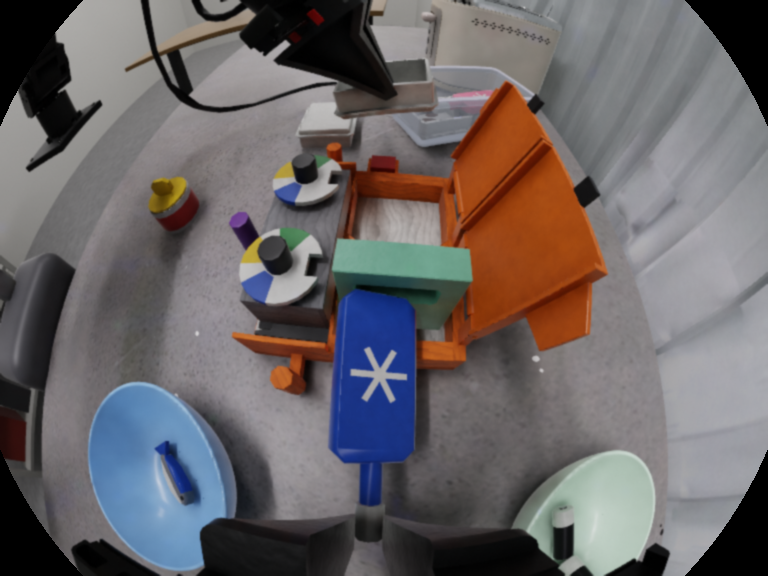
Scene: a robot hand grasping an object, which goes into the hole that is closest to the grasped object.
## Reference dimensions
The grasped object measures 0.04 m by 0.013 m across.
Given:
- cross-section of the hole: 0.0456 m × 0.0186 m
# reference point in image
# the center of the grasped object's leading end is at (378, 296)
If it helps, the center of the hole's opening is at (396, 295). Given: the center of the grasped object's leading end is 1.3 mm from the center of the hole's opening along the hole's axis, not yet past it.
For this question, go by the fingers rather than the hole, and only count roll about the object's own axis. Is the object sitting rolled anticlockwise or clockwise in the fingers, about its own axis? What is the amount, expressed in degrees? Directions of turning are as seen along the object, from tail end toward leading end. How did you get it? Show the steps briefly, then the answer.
Across its leading end, its midline runs from (350, 291) to (404, 301)
Square in the fingers, that would run from (349, 295) to (407, 298)
So it's rolled about 19° clockwise
So: Clockwise, 19°
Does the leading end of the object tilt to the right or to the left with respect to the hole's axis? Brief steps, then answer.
Leading end at (378, 296)
50 mm back along its center line: (374, 392)
If it were straight, that would be at (371, 392)
The difference has a component of 3.2 px to the right
At about 2.1 px/mm, that's 3.2 / 2.1 = 1.5 mm
Its tail end leans asin(1.5 / 50) = 2° that way, so its leading end points to the left
So: Left
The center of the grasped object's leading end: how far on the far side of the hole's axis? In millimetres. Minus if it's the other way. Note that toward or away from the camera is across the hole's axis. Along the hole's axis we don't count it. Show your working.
Leading end at (378, 296), hole at (396, 295)
Gap along the axis ≈ 1.3 mm
Pushed straight in, it lands at (378, 294)
Its miss has a component of 0.4 px further from the camera
Scale that way ≈ 0.8 px/mm
Offset = 0.4 / 0.8 = 0.5 mm
So: +0.5
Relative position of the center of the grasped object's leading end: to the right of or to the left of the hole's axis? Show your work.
Leading end at (378, 296), hole at (396, 295)
Gap along the axis ≈ 1.3 mm
Pushed straight in, it lands at (378, 294)
Its miss has a component of 17.8 px to the left
Scale that way ≈ 1.89 px/mm
Offset = 17.8 / 1.89 = 9.4 mm
So: Left
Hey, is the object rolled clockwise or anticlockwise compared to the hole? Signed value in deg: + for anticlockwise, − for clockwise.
-20
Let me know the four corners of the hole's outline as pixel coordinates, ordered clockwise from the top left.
(352, 284), (442, 290), (435, 305), (354, 299)
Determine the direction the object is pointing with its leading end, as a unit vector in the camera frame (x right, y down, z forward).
[0.03, -0.91, 0.42]
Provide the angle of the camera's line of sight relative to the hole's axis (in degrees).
65°
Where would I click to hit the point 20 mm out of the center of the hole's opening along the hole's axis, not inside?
(394, 331)
